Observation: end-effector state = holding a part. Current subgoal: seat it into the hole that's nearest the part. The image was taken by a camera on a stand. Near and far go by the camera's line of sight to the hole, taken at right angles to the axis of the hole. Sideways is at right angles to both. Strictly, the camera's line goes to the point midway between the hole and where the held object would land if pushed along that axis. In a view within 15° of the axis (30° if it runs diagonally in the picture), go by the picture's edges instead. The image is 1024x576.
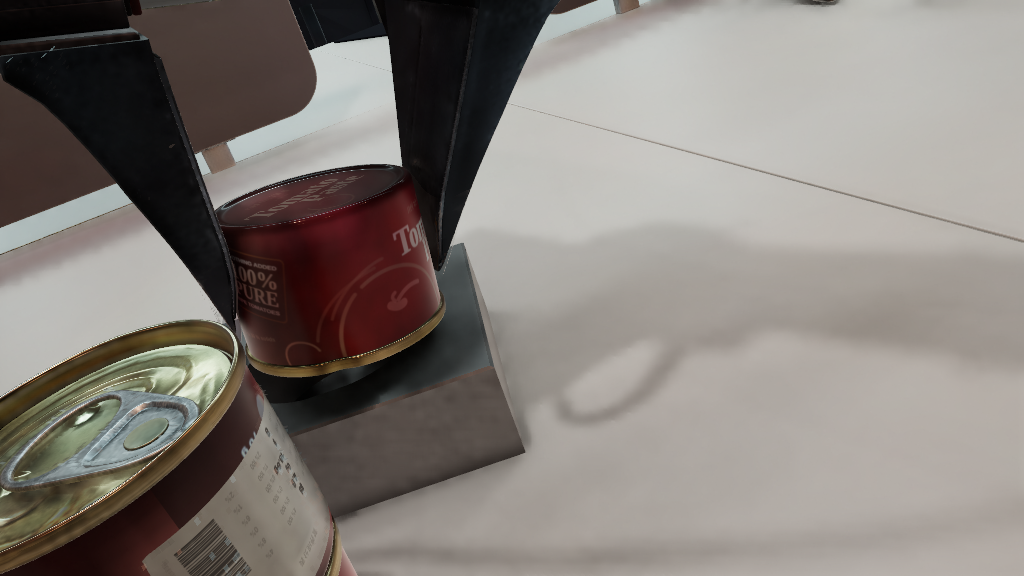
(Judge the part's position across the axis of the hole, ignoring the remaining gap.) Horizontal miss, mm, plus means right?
5.9 mm

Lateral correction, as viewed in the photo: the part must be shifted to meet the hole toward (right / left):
Left

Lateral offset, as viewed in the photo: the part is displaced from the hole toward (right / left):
Right

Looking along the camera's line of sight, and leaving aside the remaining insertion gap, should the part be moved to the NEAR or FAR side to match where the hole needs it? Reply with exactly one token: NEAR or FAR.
FAR

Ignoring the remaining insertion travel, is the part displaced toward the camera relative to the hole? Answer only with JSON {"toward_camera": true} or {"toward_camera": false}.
{"toward_camera": true}

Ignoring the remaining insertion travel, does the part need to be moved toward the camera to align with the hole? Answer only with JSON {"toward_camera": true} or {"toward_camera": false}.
{"toward_camera": false}

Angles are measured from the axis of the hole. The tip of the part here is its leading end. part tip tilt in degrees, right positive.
-8

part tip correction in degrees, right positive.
8
